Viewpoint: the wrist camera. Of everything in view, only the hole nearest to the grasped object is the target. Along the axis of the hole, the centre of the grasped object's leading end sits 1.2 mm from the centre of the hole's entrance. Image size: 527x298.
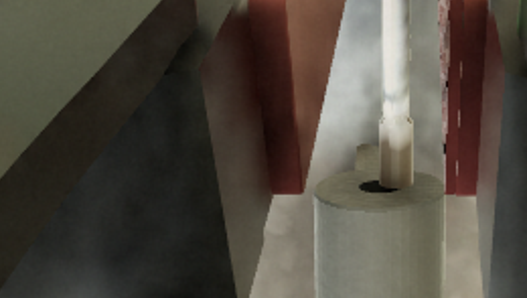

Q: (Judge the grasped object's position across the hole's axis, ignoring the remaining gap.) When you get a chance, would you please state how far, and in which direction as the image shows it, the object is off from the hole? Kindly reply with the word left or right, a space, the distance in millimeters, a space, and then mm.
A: right 2.8 mm

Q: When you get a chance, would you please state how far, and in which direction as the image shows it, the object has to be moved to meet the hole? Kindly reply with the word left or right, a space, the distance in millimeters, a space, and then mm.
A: left 2.8 mm

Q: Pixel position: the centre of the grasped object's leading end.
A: (396, 183)

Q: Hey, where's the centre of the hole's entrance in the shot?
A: (380, 186)

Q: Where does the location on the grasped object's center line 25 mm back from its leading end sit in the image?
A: (396, 41)

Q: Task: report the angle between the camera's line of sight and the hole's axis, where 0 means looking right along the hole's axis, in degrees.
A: 72.4°

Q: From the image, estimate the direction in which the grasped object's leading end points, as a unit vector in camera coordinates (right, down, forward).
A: [-0.01, 0.99, 0.17]

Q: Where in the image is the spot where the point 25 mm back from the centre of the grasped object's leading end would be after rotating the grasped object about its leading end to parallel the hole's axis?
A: (396, 41)

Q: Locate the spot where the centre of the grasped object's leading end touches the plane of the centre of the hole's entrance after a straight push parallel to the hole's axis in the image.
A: (396, 189)
